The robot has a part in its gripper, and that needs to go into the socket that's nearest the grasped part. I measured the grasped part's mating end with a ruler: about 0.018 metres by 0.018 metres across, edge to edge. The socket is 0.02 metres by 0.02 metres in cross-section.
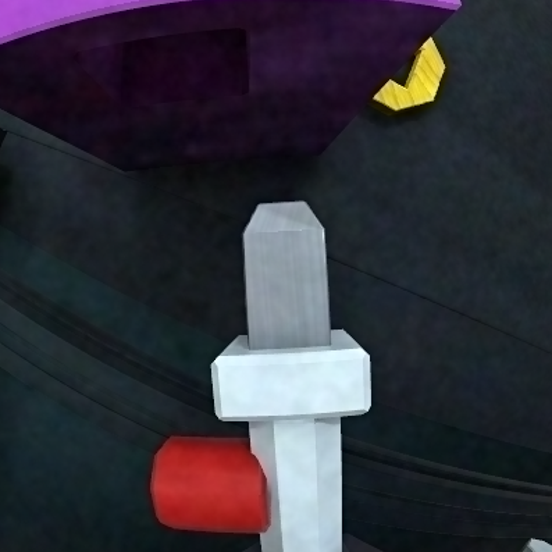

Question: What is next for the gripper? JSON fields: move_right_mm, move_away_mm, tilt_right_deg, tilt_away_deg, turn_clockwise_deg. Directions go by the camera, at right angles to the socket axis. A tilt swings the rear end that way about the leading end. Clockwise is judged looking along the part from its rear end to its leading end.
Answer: {"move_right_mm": -13.4, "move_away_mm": -4.5, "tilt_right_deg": 2, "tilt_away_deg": 7, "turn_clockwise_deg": 6}
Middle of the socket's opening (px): [172, 74]
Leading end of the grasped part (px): [282, 206]
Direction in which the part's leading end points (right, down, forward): [-0.06, -1.00, 0.07]
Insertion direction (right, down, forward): [-0.08, -1.00, -0.05]
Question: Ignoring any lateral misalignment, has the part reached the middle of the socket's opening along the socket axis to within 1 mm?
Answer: No
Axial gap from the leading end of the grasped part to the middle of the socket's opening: 18.0 mm
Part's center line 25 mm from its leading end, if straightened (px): [295, 383]
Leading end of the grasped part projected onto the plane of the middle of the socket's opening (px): [272, 81]
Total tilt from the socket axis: 7°
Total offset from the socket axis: 14.1 mm
